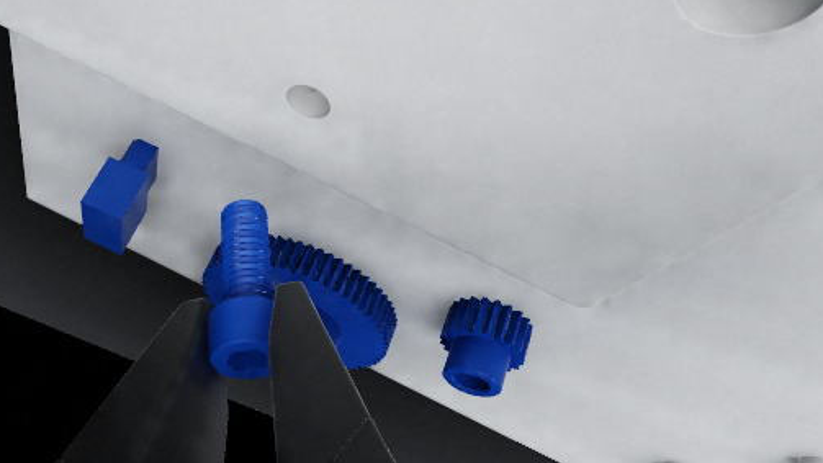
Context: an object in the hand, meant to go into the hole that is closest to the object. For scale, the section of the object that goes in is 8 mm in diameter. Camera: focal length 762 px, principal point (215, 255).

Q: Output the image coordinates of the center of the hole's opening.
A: (307, 102)
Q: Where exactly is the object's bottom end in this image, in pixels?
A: (244, 214)
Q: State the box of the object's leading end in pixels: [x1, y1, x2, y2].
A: [220, 199, 267, 228]
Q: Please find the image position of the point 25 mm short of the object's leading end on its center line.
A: (249, 342)
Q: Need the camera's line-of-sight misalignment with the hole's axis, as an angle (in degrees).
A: 51°
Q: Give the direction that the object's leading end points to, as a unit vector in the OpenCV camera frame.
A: [-0.01, -0.82, 0.58]
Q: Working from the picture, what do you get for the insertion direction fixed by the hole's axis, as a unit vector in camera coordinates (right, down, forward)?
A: [0.41, -0.80, 0.44]
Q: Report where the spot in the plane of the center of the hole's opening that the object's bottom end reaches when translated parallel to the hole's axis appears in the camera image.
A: (309, 85)
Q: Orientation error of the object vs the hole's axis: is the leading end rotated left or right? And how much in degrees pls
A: Left, 23°
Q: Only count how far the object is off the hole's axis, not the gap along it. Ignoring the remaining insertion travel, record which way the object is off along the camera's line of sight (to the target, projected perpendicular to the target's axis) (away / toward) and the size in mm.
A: Toward, 4.9 mm
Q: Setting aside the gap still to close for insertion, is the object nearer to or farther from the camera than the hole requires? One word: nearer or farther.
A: nearer
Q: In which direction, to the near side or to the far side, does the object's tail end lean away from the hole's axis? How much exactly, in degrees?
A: Near side, 12°
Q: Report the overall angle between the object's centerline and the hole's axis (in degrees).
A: 26°
